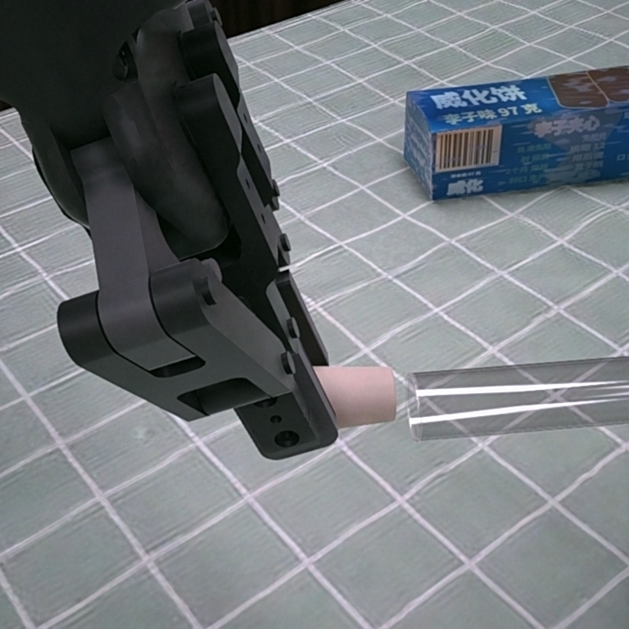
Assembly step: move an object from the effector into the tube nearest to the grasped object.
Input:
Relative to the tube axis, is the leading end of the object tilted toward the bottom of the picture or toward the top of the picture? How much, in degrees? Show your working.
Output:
Leading end at (392,393)
10 mm back along its center line: (357,396)
If it were straight, that would be at (357,396)
The difference has a component of 0.4 px toward the top of the picture
At about 3.57 px/mm, that's 0.4 / 3.57 = 0.1 mm
Its tail end leans asin(0.1 / 10) = 1° that way, so its leading end points toward the bottom of the picture
Final answer: 1° down
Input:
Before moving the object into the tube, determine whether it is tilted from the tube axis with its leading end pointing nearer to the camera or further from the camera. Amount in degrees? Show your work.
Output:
If it were straight, the object would be seen about 82° from end-on
It's seen about 82° from end-on
Its tail end leans 82 - 82 = 0°
Final answer: 0°
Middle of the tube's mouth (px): (411,407)
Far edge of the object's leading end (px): (389,394)
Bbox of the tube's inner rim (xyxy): [405, 377, 416, 438]
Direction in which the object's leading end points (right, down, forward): [1.00, -0.06, 0.05]
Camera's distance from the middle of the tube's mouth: 25.1 cm
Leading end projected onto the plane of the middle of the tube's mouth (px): (408,392)
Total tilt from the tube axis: 1°
